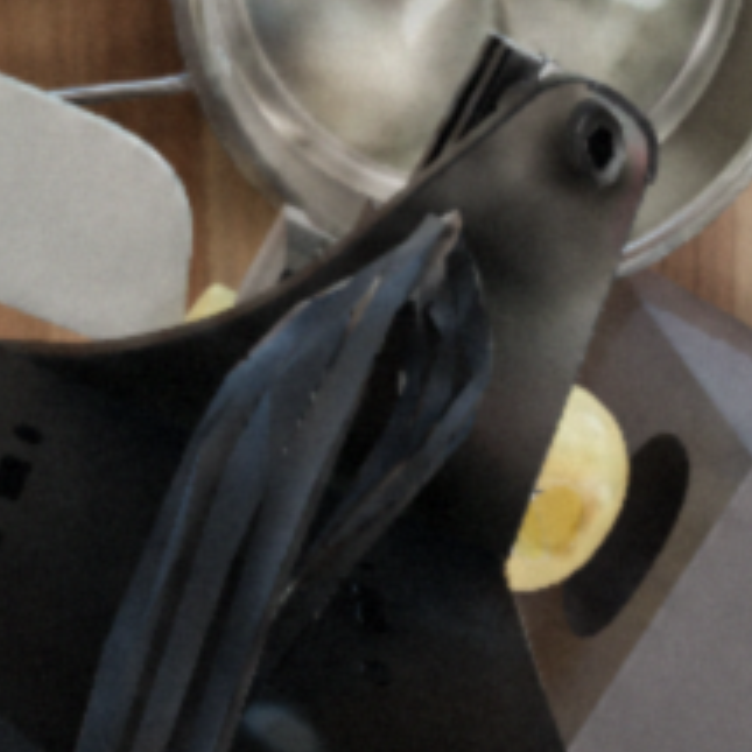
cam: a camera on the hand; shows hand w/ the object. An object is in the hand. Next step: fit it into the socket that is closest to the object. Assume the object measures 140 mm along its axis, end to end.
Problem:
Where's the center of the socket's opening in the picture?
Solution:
(624, 532)

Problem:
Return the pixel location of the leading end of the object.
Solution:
(609, 519)

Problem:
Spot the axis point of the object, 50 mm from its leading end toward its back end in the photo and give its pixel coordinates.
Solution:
(251, 348)

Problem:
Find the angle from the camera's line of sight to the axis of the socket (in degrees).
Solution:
61°

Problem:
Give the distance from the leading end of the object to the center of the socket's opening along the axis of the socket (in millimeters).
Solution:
3.0 mm

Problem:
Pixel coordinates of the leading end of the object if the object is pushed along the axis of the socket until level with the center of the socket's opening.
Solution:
(627, 528)

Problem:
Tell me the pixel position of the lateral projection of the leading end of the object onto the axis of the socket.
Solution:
(605, 523)

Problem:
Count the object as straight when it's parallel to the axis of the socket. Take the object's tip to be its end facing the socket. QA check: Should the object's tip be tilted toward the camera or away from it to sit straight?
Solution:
The tip should be tilted 6° away from the camera.

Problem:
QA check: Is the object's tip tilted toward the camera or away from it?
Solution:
The tip is tilted 6° toward the camera.

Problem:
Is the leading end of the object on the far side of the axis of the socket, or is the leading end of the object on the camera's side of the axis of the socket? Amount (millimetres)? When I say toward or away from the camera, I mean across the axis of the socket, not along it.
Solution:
Camera's side, 0.4 mm
